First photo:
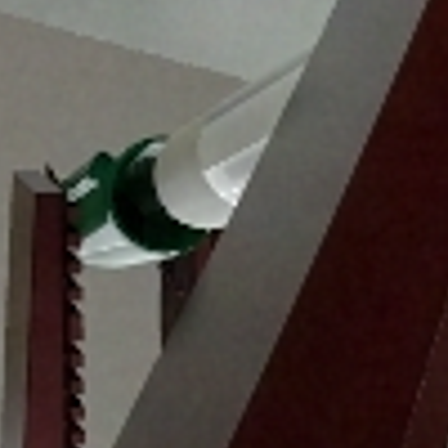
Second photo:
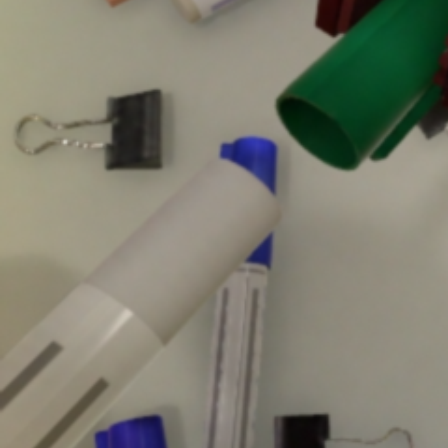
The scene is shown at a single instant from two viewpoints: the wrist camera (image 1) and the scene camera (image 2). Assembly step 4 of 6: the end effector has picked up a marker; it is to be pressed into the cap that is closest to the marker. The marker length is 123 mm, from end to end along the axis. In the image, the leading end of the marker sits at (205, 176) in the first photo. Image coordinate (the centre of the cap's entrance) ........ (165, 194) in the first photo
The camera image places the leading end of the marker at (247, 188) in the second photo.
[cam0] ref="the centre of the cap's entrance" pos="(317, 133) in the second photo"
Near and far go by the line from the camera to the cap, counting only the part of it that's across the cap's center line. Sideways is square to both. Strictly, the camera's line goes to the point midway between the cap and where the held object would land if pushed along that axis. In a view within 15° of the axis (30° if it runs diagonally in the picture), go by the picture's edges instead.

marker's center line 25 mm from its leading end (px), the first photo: (260, 149)
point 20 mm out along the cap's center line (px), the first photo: (203, 173)
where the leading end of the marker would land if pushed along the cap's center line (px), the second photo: (307, 128)
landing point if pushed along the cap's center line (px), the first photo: (179, 190)
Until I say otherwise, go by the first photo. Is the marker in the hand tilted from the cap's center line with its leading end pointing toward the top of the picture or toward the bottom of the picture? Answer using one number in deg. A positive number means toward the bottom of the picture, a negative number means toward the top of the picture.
-1
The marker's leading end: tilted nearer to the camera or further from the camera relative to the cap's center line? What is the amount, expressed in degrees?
further, 1 deg
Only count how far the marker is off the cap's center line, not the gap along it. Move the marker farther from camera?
No
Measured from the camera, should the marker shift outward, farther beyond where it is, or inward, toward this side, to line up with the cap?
Inward
